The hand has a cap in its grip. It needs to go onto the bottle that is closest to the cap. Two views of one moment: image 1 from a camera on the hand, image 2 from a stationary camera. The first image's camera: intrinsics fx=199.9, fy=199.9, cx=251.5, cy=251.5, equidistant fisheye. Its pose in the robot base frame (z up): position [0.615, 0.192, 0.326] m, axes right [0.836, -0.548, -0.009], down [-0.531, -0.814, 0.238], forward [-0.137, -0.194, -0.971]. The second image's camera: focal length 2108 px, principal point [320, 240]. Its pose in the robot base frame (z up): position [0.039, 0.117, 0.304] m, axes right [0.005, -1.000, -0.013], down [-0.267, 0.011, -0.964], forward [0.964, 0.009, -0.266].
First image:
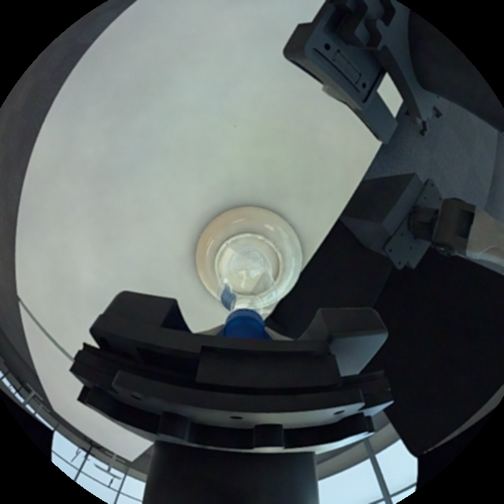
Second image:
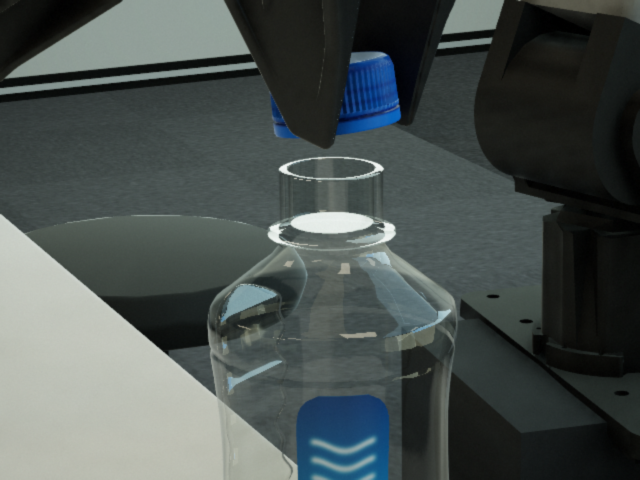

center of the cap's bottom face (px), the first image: [244, 325]
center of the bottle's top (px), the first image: [245, 316]
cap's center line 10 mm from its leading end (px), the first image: [244, 331]
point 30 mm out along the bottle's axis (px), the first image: [243, 338]
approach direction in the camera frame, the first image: [0.01, -0.24, 0.97]
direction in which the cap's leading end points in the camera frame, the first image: [0.01, -0.10, 1.00]
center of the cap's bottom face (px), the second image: [337, 126]
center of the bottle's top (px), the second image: [331, 167]
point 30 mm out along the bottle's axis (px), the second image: [329, 51]
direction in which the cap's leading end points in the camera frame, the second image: [0.13, 0.97, 0.19]
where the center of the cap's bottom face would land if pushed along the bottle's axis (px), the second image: [338, 169]
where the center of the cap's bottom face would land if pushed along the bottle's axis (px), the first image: [245, 318]
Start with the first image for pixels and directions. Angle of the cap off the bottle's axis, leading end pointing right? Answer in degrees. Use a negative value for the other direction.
+0.8
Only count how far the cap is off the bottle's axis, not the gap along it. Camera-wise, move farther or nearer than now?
Nearer
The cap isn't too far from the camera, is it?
Yes, it is.
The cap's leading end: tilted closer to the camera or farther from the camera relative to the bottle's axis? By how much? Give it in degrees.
8.2° farther
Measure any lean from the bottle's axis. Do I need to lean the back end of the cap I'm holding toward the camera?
No.
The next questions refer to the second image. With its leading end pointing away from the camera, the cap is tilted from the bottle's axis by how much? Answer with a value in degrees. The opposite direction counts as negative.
-4.4
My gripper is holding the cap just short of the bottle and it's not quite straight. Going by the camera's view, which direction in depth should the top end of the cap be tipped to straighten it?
Toward the camera
